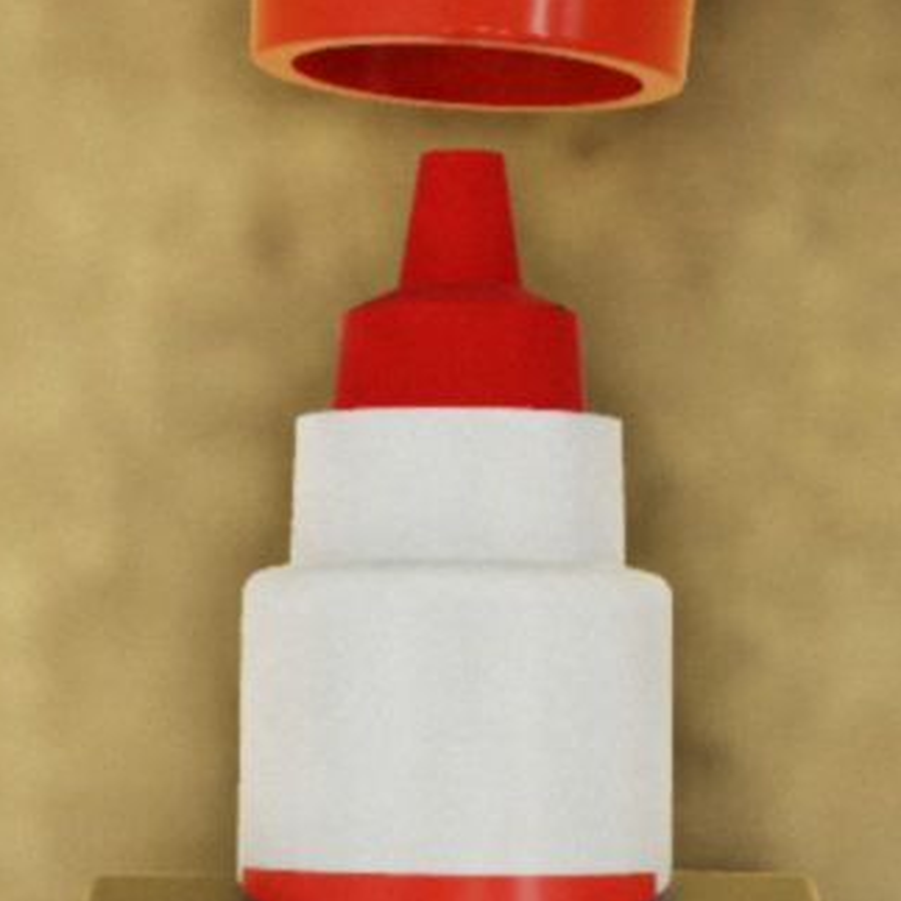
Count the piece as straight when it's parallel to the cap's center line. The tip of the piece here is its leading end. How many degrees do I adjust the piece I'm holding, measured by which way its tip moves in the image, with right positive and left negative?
3°

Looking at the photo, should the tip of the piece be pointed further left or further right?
It should be pointed further right.
